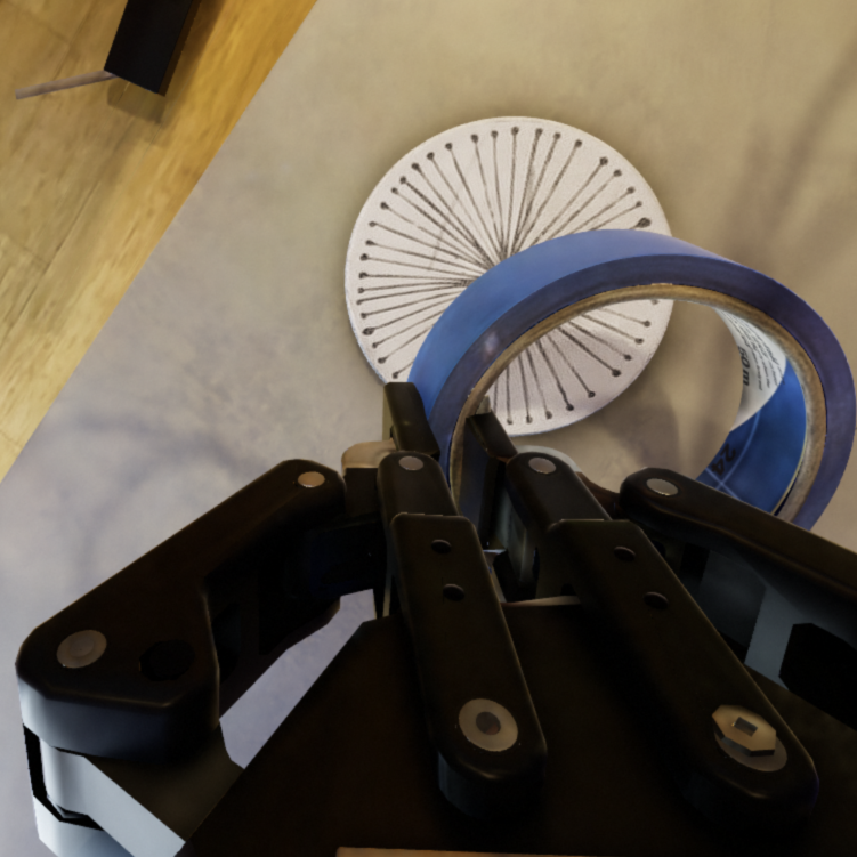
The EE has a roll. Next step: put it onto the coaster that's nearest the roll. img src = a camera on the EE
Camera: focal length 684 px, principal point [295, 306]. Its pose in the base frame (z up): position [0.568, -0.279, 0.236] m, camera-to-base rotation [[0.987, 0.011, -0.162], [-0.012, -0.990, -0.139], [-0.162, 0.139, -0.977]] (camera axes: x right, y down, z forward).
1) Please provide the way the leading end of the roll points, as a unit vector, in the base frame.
[-0.15, 0.19, -0.97]

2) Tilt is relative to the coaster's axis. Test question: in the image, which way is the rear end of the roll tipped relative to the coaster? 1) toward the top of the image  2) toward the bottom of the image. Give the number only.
2

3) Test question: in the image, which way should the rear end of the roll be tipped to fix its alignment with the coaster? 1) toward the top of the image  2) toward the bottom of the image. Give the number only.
1

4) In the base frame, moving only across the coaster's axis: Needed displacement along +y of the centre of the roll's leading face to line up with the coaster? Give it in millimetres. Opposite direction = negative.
+26.7

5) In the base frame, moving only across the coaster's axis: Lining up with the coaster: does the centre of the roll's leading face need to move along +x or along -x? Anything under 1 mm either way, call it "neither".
-x

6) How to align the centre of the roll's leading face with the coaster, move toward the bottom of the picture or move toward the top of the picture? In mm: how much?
Up, 26.5 mm

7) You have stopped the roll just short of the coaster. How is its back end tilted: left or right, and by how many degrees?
Right, 9°

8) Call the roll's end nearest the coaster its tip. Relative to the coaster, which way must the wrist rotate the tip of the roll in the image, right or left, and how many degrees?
Right, 9 degrees

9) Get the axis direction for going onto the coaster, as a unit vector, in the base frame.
[0.00, 0.00, -1.00]

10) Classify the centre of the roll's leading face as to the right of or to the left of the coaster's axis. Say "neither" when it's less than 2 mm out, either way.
Right

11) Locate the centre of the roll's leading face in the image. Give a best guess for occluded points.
[588, 406]

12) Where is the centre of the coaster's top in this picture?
[504, 282]

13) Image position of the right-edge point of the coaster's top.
[678, 285]

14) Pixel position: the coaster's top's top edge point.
[511, 115]

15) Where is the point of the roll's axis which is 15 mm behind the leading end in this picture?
[614, 435]

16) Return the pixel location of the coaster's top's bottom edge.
[497, 438]

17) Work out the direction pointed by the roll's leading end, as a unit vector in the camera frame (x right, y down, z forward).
[0.01, -0.33, 0.95]

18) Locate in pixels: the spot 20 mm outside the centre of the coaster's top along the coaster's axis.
[513, 289]

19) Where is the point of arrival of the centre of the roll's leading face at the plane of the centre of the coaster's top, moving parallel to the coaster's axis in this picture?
[550, 364]
